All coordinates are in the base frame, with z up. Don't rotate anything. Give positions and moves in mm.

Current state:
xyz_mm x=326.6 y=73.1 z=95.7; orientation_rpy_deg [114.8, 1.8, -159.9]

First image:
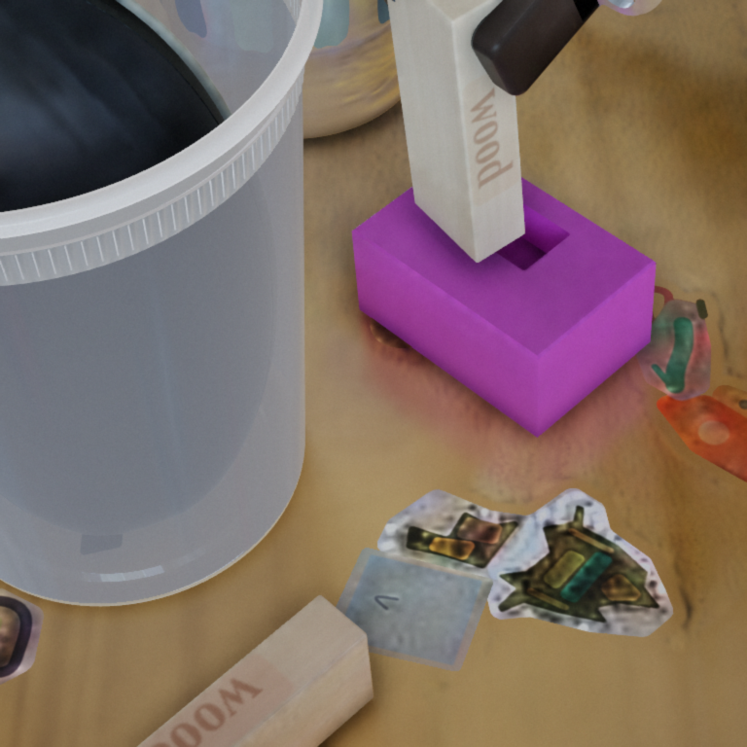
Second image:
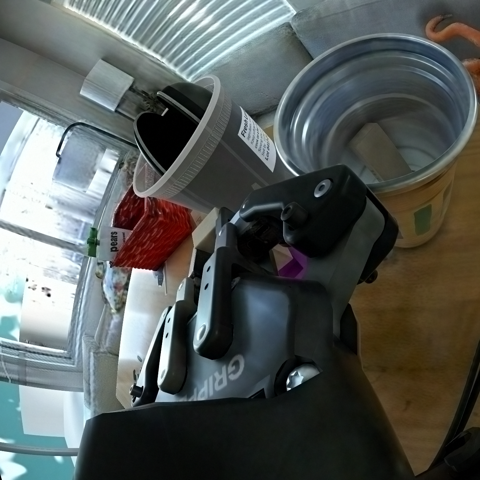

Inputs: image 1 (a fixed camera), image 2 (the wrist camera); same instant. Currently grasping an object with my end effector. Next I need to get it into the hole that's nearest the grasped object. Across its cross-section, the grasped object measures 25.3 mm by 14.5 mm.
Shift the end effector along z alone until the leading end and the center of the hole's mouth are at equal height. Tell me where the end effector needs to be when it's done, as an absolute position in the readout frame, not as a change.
x=326.6 y=73.1 z=88.8
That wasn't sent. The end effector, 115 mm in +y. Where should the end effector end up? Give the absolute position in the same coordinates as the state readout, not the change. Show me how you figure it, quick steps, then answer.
Now at x=326.6 y=73.1 z=95.7
Move by x=0.0 y=115.0 z=0.0
x: 326.6 + 0.0 = 326.6
y: 73.1 + 115.0 = 188.1
z: 95.7 + 0.0 = 95.7
=> x=326.6 y=188.1 z=95.7
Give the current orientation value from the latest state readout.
[114.8, 1.8, -159.9]
